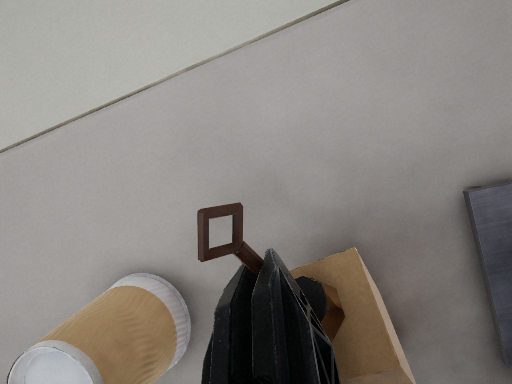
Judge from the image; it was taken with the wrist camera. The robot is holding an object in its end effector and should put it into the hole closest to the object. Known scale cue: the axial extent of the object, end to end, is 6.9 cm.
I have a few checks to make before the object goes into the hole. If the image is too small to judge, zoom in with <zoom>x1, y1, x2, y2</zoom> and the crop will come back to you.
<zoom>150, 164, 370, 384</zoom>
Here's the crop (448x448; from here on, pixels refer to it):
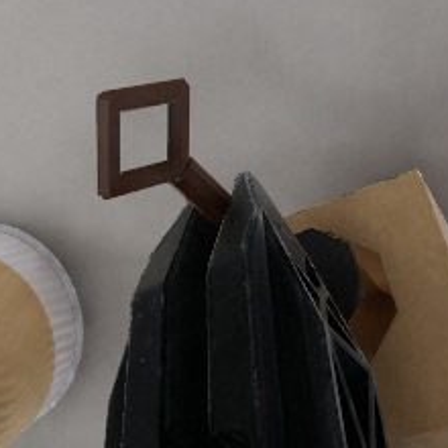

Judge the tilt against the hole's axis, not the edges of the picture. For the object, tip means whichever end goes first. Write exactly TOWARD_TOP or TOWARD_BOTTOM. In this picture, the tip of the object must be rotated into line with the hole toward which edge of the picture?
TOWARD_TOP

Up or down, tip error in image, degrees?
Down 6°

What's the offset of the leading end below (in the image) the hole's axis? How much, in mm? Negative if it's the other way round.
-1.6

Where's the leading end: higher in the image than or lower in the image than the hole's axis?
Higher

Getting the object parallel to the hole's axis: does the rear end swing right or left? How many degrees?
5 degrees right
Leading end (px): (306, 290)
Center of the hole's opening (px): (321, 303)
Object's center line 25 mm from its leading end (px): (247, 234)
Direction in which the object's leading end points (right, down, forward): [0.52, 0.62, 0.59]
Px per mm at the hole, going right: 4.6
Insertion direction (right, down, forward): [0.45, 0.57, 0.69]
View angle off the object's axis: 35 degrees
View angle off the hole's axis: 26 degrees
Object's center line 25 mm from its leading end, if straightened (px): (258, 244)
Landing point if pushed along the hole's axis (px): (313, 296)
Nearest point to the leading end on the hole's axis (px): (314, 297)
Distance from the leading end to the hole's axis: 2.2 mm
